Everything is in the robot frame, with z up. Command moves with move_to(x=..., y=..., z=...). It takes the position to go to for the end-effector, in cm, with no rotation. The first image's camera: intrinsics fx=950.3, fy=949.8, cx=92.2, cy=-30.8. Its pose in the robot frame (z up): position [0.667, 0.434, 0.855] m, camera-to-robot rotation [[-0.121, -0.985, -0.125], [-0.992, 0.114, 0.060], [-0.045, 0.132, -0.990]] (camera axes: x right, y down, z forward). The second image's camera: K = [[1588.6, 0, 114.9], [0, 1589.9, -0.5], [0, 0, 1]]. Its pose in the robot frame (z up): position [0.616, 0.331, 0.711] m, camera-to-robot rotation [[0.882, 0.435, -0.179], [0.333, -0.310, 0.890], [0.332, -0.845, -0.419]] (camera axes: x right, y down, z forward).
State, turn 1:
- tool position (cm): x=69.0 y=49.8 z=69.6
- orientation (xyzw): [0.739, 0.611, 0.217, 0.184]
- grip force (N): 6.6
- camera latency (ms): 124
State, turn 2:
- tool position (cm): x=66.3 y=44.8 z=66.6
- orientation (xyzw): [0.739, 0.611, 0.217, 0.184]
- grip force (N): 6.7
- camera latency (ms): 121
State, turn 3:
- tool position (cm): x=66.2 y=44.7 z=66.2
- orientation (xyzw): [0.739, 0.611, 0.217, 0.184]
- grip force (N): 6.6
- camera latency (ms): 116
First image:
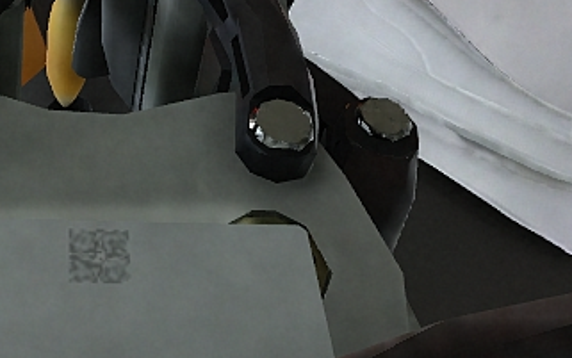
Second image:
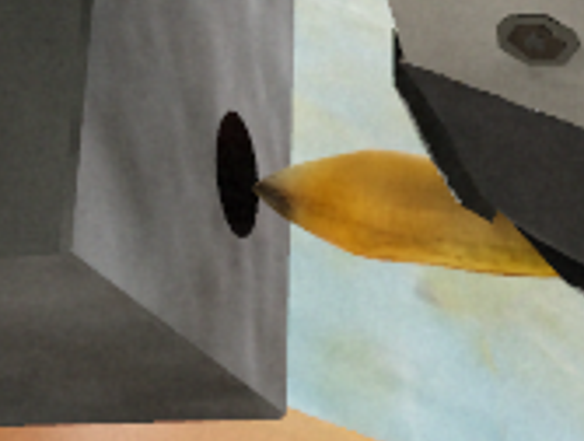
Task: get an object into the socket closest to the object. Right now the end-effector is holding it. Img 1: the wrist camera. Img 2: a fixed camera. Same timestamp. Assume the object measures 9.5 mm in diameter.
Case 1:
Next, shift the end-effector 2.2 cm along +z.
move_to(x=66.2, y=44.7, z=68.4)

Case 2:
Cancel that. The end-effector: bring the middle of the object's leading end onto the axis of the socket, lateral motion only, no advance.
move_to(x=66.1, y=44.6, z=66.3)
